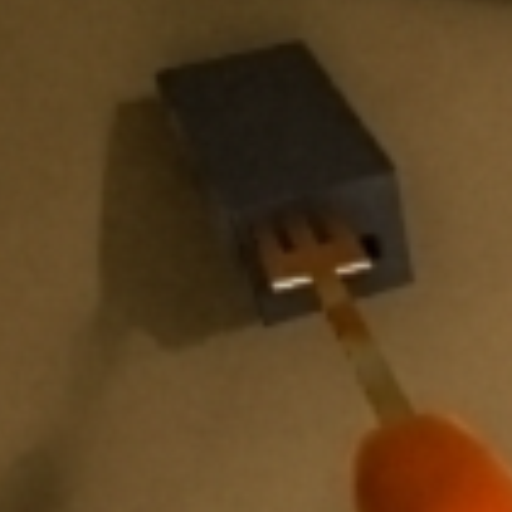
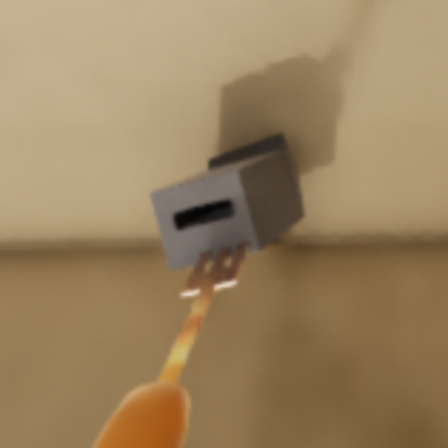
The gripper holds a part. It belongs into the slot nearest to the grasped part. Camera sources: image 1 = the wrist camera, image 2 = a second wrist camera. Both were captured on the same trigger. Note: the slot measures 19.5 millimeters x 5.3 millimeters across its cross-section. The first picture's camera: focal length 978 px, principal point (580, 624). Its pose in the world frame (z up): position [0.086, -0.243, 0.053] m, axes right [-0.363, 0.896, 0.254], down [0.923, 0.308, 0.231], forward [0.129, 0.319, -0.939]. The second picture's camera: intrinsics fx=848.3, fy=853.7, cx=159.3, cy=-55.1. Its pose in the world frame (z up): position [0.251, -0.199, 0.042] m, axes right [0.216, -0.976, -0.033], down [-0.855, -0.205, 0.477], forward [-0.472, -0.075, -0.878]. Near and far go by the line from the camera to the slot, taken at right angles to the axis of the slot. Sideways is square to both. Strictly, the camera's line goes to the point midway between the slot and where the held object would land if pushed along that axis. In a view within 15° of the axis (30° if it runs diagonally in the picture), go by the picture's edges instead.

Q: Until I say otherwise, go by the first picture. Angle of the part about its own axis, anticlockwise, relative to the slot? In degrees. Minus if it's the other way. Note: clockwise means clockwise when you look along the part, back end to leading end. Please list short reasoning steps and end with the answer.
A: Across its leading end, its midline runs from (249, 227) to (335, 207)
Matched to the slot, that would run from (249, 227) to (335, 207)
So it's rolled about 0°
=> 0
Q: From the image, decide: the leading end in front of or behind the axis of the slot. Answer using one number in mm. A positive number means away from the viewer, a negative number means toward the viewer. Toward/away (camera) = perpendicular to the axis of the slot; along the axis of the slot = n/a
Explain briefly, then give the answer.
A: The first picture: leading end at (292, 217), slot at (328, 260)
The second picture: leading end at (226, 247), slot at (203, 214)
Let g be the gap along the axis, d the offset away from the first picture's camera, and s the offset to the right in the first picture
s ≈ -1.6 mm
In the first picture it looks -8.8 mm out along the axis: 0.57 g + 0.82 d + 0.01 s = -8.8
In the second picture it looks 11.4 mm across the axis (down is positive): -1.0 d + 0.07 s = 11.4
Solving: g = 1.2 mm, d = -11.5 mm
=> -11.5
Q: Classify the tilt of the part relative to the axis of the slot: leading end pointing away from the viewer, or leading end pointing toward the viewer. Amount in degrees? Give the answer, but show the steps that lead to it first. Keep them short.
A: If it were straight, the part would be seen about 32° from end-on
It's seen about 19° from end-on
Its back end leans 32 - 19 = 13° toward the viewer, so its leading end points away from the viewer
=> Away, 13 deg
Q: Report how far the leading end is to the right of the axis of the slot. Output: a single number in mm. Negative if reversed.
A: -1.6
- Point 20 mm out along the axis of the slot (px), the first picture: (366, 321)
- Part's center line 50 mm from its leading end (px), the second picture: (188, 336)
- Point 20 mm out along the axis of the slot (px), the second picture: (178, 227)
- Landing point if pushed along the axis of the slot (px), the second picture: (227, 247)
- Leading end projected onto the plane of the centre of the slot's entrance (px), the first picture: (290, 214)
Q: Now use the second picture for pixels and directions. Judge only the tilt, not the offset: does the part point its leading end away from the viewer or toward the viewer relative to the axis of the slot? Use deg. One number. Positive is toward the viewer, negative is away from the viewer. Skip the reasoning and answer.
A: -1
